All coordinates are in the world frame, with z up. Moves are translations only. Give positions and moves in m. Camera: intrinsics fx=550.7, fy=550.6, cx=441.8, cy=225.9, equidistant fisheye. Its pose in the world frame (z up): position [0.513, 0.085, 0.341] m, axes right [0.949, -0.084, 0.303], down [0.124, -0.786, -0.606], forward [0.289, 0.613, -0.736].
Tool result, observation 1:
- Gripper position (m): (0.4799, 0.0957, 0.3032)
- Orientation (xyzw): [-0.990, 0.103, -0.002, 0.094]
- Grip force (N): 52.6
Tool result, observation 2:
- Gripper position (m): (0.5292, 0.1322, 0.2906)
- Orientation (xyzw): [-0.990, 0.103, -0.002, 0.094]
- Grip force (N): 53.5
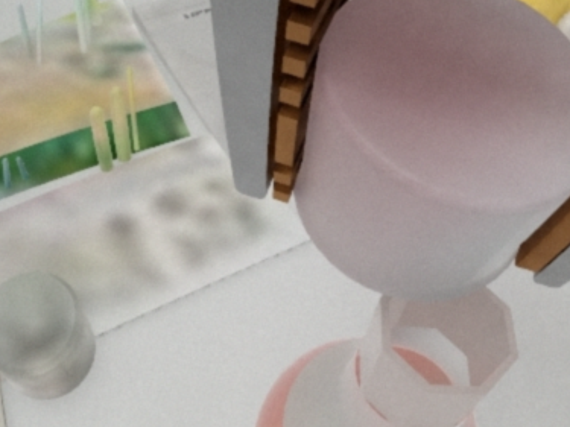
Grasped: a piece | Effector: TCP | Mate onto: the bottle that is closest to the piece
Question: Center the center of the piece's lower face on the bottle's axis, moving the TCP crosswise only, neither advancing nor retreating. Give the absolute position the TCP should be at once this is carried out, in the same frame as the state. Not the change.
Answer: (0.5412, 0.1252, 0.2906)
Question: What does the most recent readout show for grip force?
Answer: 53.5 N
